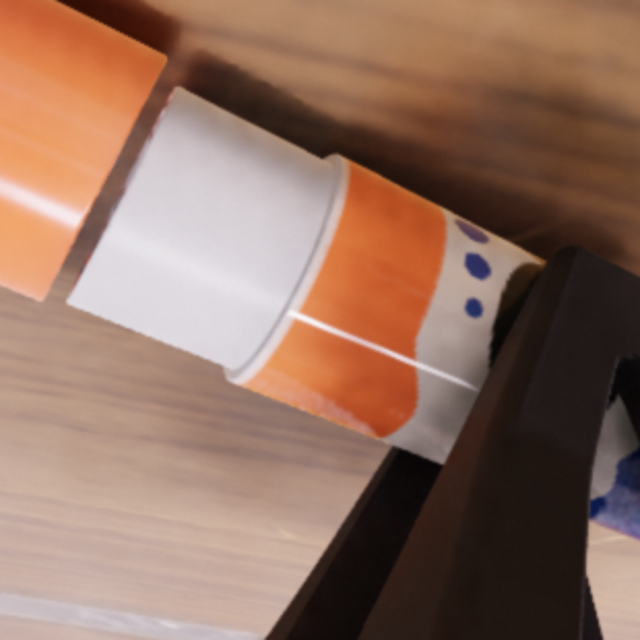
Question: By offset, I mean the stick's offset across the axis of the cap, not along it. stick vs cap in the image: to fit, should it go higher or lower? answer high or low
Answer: high
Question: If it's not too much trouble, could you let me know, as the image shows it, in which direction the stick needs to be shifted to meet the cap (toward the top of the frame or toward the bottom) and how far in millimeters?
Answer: Toward the top of the frame, 0.7 mm
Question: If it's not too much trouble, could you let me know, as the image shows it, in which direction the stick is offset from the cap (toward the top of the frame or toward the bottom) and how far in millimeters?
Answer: Toward the bottom of the frame, 0.7 mm
